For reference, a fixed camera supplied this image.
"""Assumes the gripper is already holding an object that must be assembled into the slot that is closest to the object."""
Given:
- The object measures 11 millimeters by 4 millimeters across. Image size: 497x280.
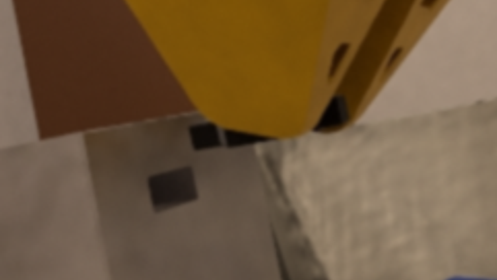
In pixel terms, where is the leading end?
(195,136)
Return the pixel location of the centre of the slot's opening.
(173,188)
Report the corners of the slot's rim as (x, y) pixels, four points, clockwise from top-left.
(146,177), (191,165), (198,199), (154,214)
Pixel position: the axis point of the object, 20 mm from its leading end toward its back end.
(317,114)
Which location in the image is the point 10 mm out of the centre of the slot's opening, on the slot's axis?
(230,179)
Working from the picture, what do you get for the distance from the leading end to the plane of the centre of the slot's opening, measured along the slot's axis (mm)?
5 mm
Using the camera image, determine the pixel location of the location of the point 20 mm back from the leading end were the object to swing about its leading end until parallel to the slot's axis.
(316,113)
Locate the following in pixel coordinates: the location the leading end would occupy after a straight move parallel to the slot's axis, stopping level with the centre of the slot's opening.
(167,142)
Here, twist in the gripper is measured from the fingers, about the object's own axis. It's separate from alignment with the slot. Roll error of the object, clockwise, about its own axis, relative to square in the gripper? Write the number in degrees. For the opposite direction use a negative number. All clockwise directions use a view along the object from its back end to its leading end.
-5
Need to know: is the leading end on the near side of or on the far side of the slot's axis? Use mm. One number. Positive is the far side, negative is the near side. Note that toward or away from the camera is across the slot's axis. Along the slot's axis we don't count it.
1
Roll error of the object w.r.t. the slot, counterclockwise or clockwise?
Counterclockwise
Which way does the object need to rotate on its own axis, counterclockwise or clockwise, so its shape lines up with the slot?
Clockwise
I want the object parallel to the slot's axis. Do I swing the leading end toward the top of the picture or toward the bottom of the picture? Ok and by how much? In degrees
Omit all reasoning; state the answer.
0 degrees
